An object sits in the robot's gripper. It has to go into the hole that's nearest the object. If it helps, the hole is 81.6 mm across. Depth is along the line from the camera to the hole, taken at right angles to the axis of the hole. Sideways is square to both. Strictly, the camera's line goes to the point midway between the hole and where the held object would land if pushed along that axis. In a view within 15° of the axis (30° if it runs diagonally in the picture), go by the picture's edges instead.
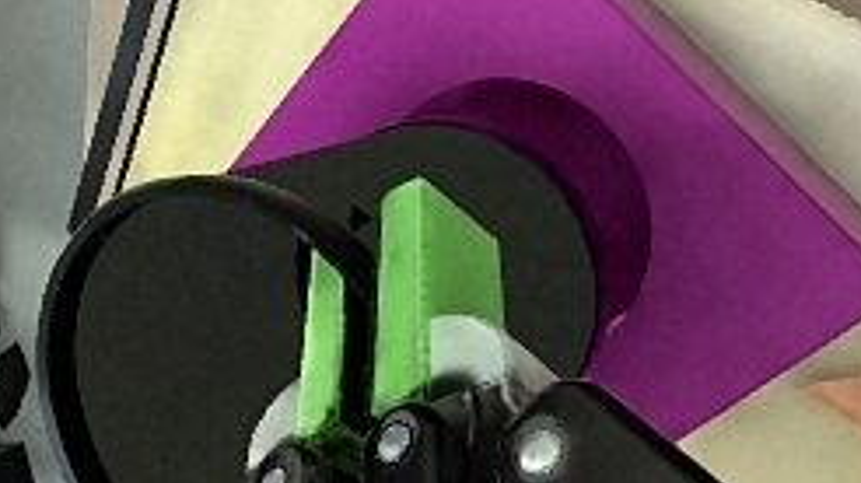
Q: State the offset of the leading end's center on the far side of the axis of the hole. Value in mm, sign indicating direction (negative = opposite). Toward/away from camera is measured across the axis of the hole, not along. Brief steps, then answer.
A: Leading end at (448, 277), hole at (497, 228)
Gap along the axis ≈ 29.8 mm
Pushed straight in, it lands at (491, 252)
Its miss has a component of 17.2 px to the far side
Scale that way ≈ 3.35 px/mm
Offset = 17.2 / 3.35 = 5.1 mm
Final answer: +5.1
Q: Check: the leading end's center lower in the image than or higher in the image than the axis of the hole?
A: Lower
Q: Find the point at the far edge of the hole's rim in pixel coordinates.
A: (386, 290)
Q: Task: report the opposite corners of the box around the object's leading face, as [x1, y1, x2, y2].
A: [310, 115, 612, 429]
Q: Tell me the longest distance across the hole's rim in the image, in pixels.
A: 298 px
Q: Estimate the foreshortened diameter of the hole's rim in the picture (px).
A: 277 px
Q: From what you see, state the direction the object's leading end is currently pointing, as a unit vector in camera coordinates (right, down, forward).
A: [0.51, -0.21, 0.83]
